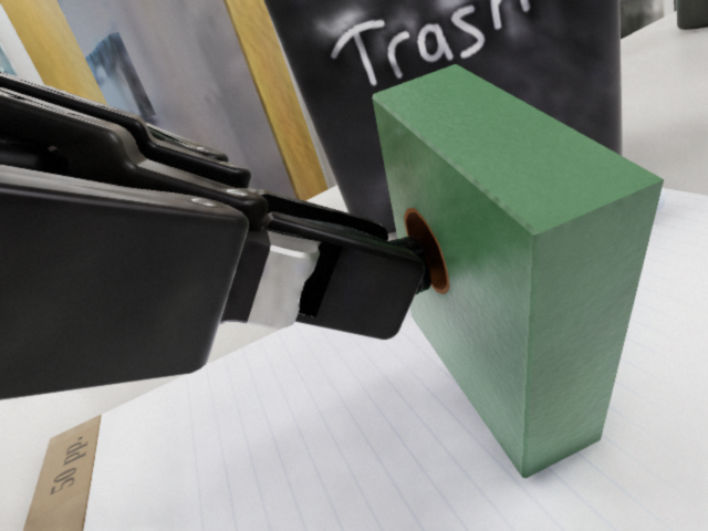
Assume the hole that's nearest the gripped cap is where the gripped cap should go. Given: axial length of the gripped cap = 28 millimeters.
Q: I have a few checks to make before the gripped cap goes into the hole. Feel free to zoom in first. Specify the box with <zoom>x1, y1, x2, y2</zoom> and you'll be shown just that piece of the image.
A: <zoom>350, 150, 540, 340</zoom>
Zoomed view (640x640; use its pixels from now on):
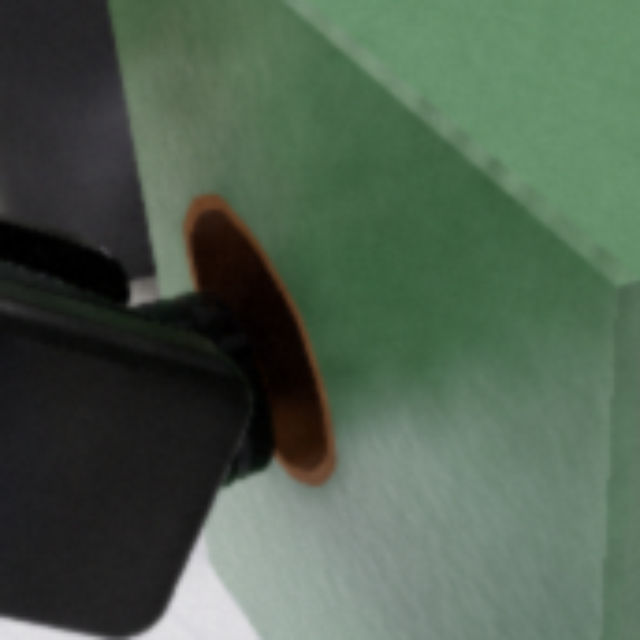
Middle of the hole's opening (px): (255, 341)
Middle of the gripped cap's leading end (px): (235, 378)
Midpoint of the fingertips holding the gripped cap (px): (129, 419)
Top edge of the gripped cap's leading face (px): (204, 287)
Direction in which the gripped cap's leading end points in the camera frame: [0.93, -0.31, 0.18]
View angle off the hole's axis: 73°
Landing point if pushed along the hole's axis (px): (260, 368)
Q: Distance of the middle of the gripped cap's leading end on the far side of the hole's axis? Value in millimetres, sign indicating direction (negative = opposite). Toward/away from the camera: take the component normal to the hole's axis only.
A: 1.8
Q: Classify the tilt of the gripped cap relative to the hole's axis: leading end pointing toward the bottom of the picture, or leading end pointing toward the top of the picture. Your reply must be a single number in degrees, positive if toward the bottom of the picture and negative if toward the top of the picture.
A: 4
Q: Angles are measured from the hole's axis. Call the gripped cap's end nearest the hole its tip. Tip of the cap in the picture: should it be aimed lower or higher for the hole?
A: higher
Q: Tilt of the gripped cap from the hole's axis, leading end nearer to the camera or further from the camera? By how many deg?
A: 2° further
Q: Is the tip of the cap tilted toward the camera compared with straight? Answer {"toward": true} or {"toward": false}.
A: {"toward": false}
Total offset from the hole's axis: 2.7 mm
